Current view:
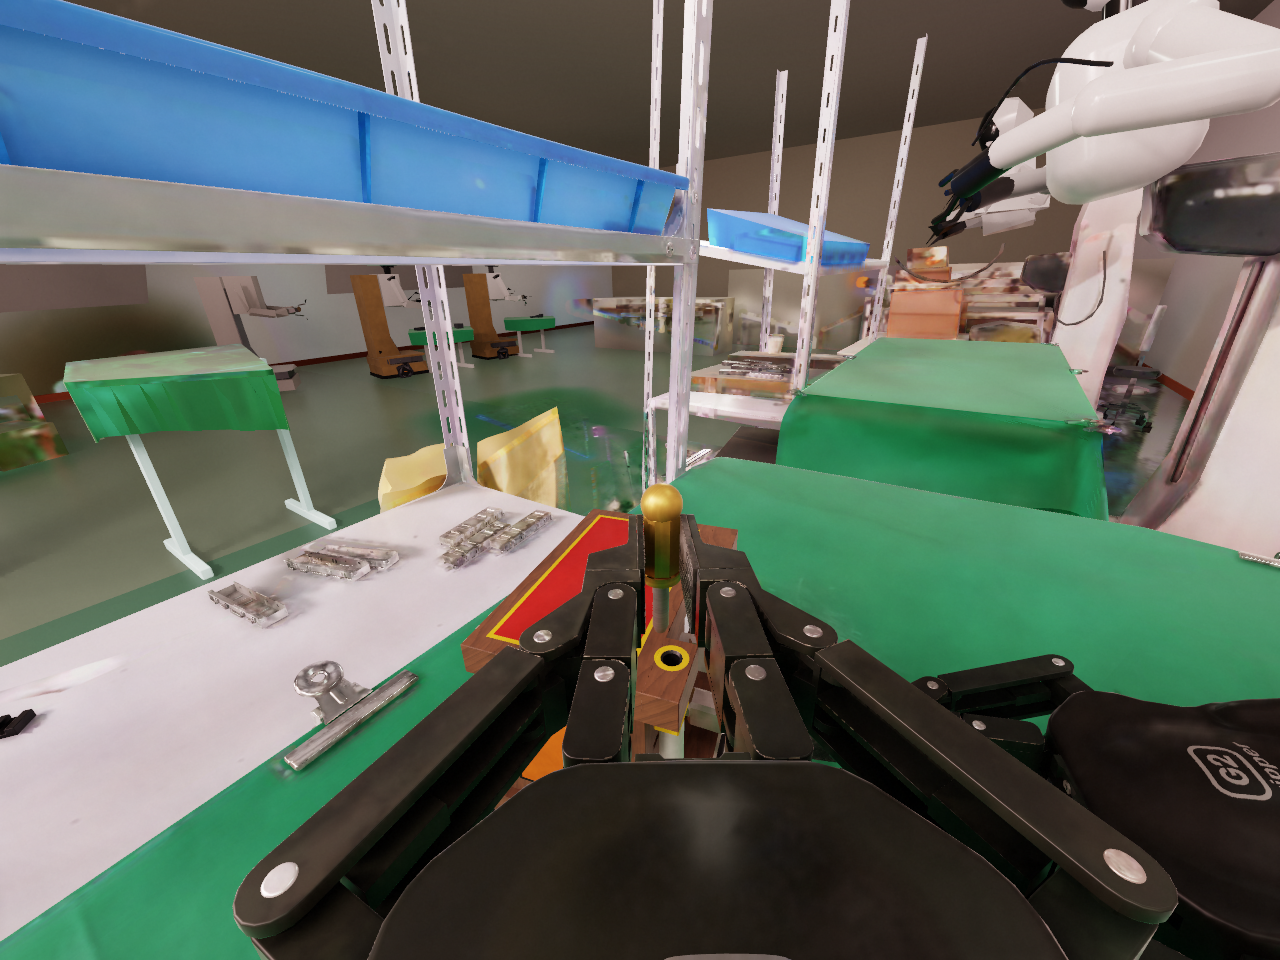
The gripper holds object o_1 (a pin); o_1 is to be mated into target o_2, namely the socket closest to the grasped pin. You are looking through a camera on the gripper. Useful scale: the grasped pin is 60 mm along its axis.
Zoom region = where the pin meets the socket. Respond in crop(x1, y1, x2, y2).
crop(610, 560, 770, 720)
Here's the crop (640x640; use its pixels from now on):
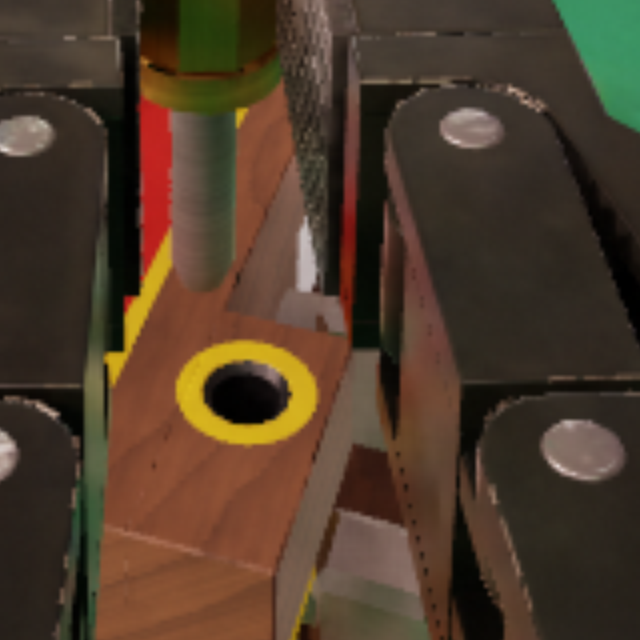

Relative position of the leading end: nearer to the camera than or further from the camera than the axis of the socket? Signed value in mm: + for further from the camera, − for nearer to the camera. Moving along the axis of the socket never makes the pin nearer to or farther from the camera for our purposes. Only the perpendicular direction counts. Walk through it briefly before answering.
Leading end at (202, 279), socket at (246, 391)
Gap along the axis ≈ 8.1 mm
Pushed straight in, it lands at (202, 347)
Its miss has a component of 42.8 px further from the camera
Scale that way ≈ 7.69 px/mm
Offset = 42.8 / 7.69 = 5.6 mm
Final answer: +5.6

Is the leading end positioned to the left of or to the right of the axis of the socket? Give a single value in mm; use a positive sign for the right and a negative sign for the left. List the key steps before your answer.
Leading end at (202, 279), socket at (246, 391)
Gap along the axis ≈ 8.1 mm
Pushed straight in, it lands at (202, 347)
Its miss has a component of 44.1 px to the left
Scale that way ≈ 10.67 px/mm
Offset = 44.1 / 10.67 = 4.1 mm
Final answer: -4.1

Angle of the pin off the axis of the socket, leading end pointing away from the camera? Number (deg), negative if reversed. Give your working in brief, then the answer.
If it were straight, the pin would be seen about 50° from end-on
It's seen about 48° from end-on
Its top leans 50 - 48 = 2° nearer to the camera, so its leading end points further from the camera
Final answer: +2
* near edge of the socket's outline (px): (246, 421)
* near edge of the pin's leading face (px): (201, 298)
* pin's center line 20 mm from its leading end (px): (203, 104)
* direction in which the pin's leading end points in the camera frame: [0.01, 0.91, 0.42]
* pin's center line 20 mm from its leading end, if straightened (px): (201, 101)
